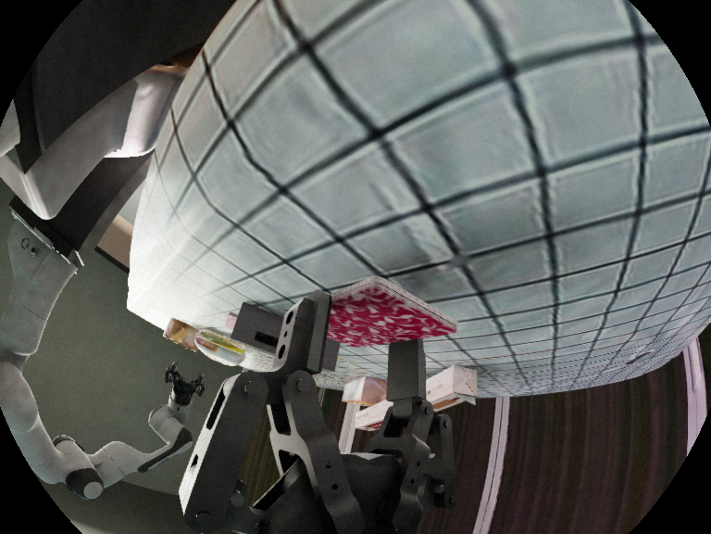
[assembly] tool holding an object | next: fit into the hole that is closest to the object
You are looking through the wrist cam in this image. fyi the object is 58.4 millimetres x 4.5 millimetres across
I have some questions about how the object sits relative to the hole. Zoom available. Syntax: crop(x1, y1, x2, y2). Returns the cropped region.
crop(230, 190, 490, 450)
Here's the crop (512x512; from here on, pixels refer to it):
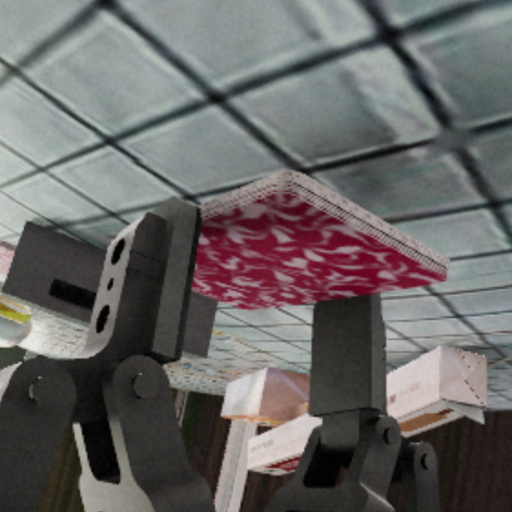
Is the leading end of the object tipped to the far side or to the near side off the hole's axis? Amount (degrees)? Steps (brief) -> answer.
Leading end at (179, 279)
50 mm back along its center line: (272, 259)
If it were straight, that would be at (248, 244)
The difference has a component of 15.6 px to the far side
At about 3.19 px/mm, that's 15.6 / 3.19 = 4.9 mm
Its rear end leans asin(4.9 / 50) = 6° that way, so its leading end points to the near side
So: near side, 6°
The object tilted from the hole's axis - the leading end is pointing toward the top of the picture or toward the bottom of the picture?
up
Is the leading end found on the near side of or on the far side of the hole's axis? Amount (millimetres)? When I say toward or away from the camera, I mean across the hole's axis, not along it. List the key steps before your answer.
Leading end at (179, 279), hole at (110, 307)
Gap along the axis ≈ 89.5 mm
Pushed straight in, it lands at (116, 310)
Its miss has a component of 4.1 px to the far side
Scale that way ≈ 1.9 px/mm
Offset = 4.1 / 1.9 = 2.2 mm
So: far side, 2.2 mm
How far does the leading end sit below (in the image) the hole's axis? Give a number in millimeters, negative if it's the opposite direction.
2.8
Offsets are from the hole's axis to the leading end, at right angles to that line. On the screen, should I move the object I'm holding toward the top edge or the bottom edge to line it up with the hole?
top
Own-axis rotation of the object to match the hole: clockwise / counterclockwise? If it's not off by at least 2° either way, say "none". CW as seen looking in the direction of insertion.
none
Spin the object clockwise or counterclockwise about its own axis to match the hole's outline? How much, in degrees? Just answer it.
0°
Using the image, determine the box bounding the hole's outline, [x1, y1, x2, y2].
[48, 277, 170, 333]
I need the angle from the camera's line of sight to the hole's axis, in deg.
15°
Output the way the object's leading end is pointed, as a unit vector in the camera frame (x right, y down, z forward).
[-0.60, 0.30, 0.74]
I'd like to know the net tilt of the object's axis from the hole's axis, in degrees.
10°
